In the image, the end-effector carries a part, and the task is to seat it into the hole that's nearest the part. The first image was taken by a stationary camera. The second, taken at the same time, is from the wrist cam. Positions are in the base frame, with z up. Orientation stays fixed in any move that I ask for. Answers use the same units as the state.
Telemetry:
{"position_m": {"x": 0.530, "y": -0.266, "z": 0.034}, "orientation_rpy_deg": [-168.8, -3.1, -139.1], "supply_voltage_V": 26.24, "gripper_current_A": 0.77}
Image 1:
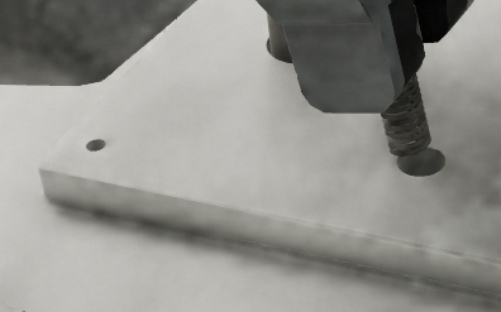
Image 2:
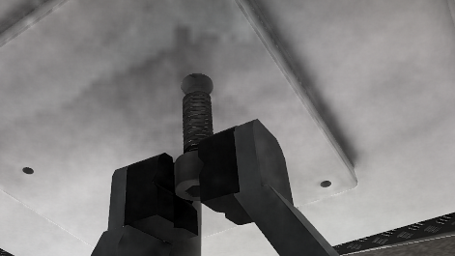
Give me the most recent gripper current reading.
0.77 A
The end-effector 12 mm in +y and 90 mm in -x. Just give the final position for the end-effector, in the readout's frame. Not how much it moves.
{"x": 0.440, "y": -0.254, "z": 0.034}
